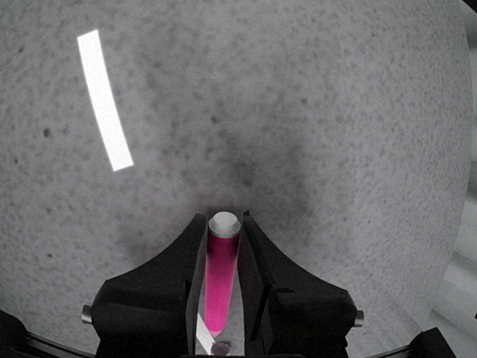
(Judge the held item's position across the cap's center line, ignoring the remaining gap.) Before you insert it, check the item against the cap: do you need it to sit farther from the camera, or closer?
Closer
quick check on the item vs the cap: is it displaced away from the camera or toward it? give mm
away from the camera, 2.6 mm
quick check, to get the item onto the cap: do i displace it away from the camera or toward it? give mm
toward the camera, 2.6 mm
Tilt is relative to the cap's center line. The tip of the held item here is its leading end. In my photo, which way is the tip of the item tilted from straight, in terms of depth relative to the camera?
Away from the camera
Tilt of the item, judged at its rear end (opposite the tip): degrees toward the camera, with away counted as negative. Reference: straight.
12°
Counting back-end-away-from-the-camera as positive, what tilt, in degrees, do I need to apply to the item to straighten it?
12 degrees
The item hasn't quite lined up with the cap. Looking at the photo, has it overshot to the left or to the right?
It has overshot to the left.
